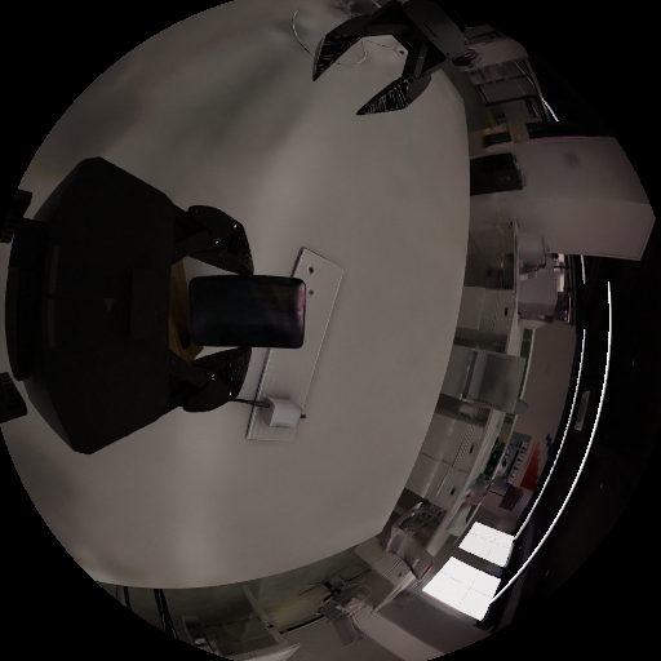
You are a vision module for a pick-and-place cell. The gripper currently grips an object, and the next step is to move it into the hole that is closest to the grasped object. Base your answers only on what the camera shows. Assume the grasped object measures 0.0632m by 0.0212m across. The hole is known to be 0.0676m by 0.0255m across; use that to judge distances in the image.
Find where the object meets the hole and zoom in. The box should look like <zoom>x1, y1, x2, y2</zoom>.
<zoom>100, 160, 330, 390</zoom>
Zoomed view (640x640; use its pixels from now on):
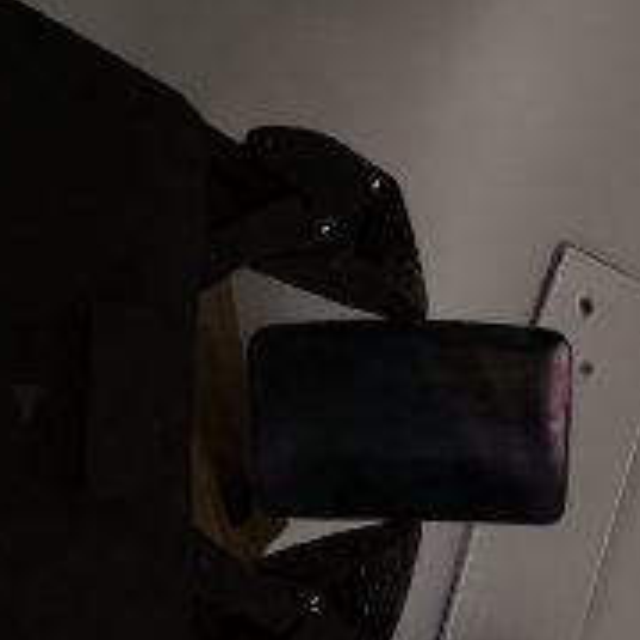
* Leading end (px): [252, 418]
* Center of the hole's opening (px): [218, 425]
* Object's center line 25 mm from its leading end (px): [322, 419]
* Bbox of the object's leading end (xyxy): [242, 334, 263, 500]
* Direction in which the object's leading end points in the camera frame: [-0.99, -0.03, -0.17]
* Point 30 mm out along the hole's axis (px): [297, 404]
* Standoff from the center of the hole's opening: 13.3 mm
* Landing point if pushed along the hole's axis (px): [218, 427]
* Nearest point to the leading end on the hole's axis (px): [252, 416]

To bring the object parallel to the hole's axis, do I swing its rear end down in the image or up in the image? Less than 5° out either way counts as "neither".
Up

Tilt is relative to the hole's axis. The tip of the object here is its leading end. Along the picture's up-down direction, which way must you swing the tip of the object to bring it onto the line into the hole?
Downward

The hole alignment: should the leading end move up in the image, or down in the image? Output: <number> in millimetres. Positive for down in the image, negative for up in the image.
-0.7

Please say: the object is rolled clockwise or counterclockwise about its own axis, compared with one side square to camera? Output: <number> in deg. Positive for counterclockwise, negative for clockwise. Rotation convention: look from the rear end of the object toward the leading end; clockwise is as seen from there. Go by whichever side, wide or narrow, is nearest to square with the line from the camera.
+10
